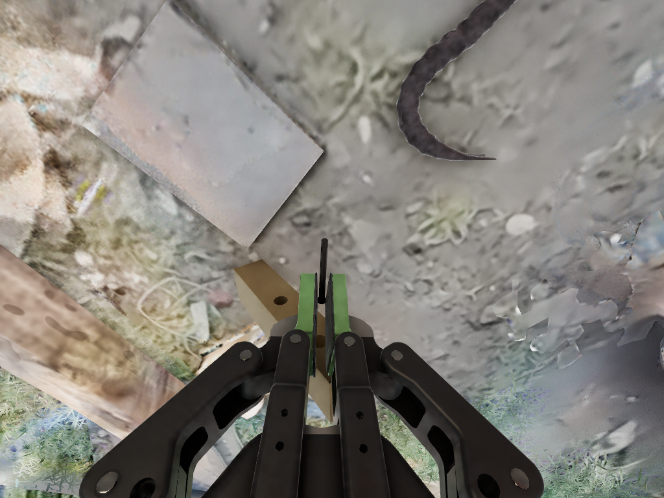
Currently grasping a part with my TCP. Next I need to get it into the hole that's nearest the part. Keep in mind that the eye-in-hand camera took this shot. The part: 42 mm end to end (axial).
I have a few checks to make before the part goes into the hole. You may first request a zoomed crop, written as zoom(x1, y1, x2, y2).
zoom(250, 250, 370, 370)
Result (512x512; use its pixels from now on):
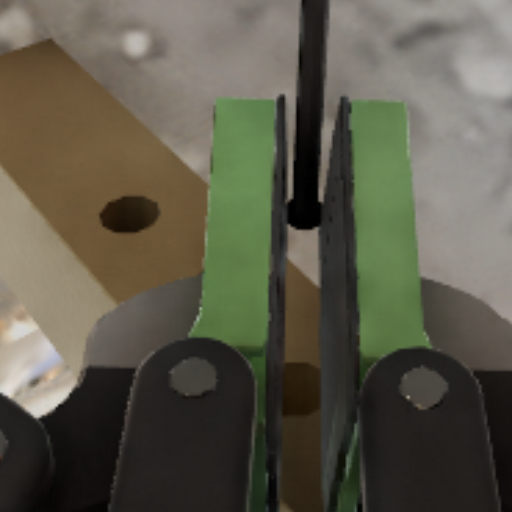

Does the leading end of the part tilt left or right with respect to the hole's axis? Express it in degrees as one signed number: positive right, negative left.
-4

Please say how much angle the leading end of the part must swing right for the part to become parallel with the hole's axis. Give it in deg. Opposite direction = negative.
4

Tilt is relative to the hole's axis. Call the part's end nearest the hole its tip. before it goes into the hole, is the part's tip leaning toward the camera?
no

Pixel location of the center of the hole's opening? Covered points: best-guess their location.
(295, 388)

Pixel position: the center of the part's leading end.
(304, 216)

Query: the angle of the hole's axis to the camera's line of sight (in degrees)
44°

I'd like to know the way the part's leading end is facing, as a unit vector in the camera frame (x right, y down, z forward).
[-0.06, 0.81, 0.58]

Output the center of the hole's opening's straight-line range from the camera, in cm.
18.6 cm

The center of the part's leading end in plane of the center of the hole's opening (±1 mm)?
No

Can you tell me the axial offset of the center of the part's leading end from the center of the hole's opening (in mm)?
31.0 mm

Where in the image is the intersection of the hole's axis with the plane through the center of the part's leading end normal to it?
(286, 217)

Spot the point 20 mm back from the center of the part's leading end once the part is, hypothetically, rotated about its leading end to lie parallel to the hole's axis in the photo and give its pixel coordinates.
(298, 88)

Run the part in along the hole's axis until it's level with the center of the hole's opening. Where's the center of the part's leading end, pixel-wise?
(311, 387)
